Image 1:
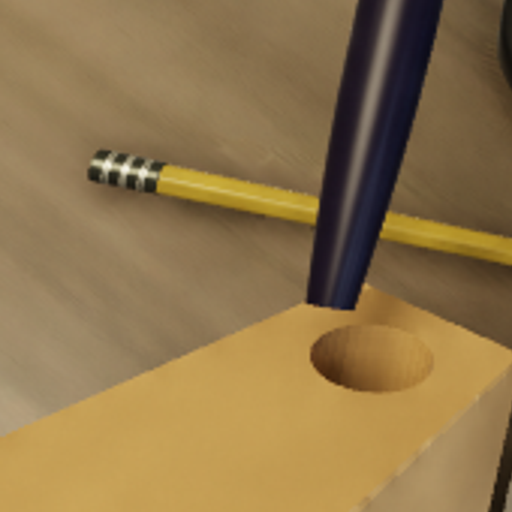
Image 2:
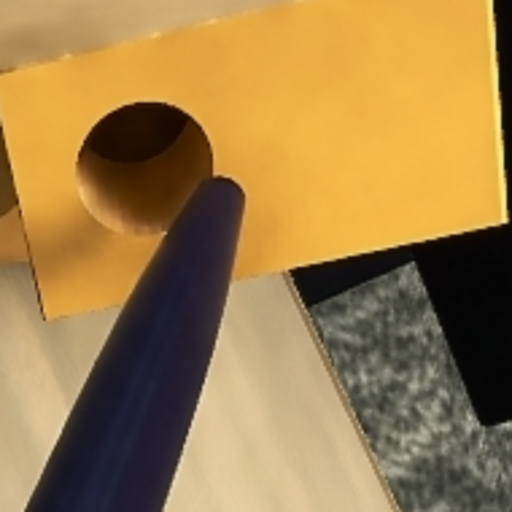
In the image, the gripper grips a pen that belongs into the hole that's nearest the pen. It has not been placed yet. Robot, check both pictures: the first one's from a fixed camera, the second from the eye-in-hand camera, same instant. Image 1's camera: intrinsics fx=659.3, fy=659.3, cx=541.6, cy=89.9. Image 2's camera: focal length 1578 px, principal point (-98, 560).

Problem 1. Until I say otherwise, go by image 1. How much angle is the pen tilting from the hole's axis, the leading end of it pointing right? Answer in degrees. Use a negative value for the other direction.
-2

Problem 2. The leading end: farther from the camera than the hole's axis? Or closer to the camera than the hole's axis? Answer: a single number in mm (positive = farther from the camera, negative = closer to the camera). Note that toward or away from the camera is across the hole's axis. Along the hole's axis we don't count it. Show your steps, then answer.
Image 1: leading end at (330, 306), hole at (373, 355)
Image 2: leading end at (219, 199), hole at (144, 170)
Let g be the gap along the axis, d the offset away from image 1's camera, and s the offset to the right in image 1
s ≈ -5.5 mm
In image 1 it looks 4.2 mm out along the axis: 0.86 g + 0.51 d + 0.02 s = 4.2
In image 2 it looks 6.4 mm across the axis (right is positive): -0.83 d - 0.55 s = 6.4
Solving: g = 7.4 mm, d = -4.1 mm
So: -4.1

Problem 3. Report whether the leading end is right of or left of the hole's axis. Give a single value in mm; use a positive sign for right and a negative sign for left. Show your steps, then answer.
Leading end at (330, 306), hole at (373, 355)
Gap along the axis ≈ 7.4 mm
Pushed straight in, it lands at (318, 372)
Its miss has a component of 51.4 px left
Scale that way ≈ 9.42 px/mm
Offset = 51.4 / 9.42 = 5.5 mm
So: -5.5

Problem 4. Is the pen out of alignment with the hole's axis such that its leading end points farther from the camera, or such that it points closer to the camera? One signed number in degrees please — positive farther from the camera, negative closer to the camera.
-23

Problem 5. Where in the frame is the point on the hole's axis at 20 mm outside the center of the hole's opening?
(406, 187)

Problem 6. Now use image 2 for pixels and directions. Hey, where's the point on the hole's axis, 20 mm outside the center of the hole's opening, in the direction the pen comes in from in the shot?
(158, 235)

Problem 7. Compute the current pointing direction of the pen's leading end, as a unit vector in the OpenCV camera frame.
[0.35, -0.70, 0.63]

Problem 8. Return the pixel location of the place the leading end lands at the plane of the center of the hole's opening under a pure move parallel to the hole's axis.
(212, 176)

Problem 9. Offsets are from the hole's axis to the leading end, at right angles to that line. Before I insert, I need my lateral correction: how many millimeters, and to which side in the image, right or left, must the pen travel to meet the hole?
6.2 mm, left

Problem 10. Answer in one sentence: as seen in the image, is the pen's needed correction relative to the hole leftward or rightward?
Its needed correction is leftward.
